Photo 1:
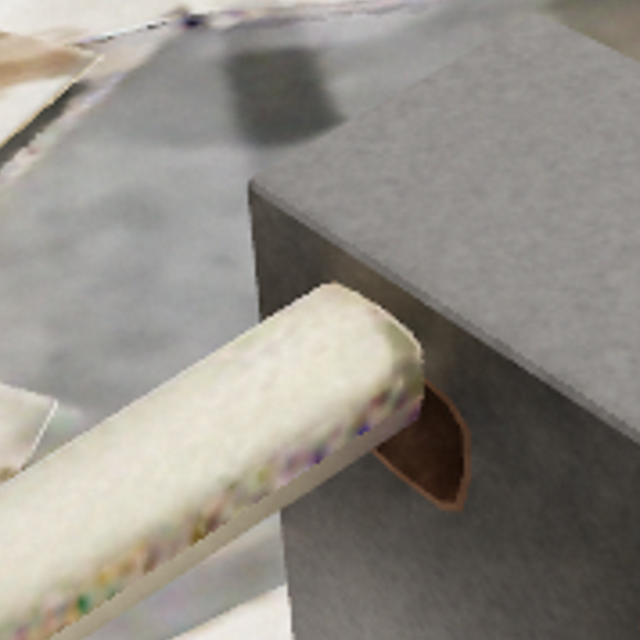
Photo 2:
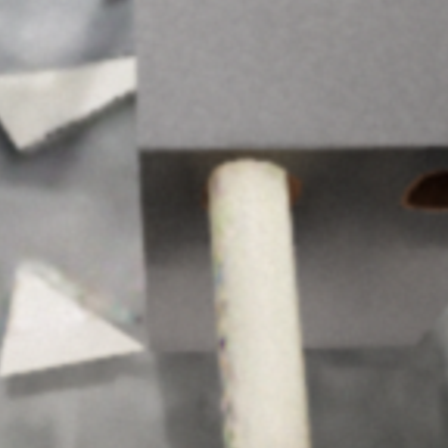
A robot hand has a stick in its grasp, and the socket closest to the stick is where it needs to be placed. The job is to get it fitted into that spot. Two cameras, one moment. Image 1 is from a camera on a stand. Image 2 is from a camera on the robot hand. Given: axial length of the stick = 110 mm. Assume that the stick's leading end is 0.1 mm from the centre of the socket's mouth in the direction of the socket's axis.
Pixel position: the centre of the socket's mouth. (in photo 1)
(399, 418)
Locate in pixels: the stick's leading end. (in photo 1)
(384, 342)
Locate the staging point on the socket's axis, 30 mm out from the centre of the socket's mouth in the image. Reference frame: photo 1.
(79, 621)
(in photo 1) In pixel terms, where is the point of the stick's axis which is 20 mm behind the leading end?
(169, 480)
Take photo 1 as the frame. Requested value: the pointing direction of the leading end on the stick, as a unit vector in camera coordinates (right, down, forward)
[0.81, -0.53, 0.25]
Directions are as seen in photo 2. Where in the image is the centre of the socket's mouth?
(250, 194)
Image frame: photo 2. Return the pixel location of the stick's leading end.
(245, 172)
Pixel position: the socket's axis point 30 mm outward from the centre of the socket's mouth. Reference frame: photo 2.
(262, 379)
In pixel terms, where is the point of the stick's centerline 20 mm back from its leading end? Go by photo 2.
(255, 299)
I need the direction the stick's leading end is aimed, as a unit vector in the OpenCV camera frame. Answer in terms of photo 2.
[-0.05, -0.96, 0.27]
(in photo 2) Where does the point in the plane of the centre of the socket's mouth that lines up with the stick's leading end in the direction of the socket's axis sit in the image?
(245, 172)
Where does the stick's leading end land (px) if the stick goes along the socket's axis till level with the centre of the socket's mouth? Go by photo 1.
(384, 342)
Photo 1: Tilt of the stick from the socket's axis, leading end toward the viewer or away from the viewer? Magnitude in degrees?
0 deg
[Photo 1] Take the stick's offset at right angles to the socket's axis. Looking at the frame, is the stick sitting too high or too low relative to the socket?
Too high
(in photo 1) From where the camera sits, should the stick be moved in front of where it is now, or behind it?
behind
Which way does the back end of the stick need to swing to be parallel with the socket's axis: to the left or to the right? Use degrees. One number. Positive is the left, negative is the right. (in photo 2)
1
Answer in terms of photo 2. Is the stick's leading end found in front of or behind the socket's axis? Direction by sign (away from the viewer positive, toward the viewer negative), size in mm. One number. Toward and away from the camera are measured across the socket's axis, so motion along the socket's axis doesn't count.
-7
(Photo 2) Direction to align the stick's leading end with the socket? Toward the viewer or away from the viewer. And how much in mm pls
Away, 7 mm
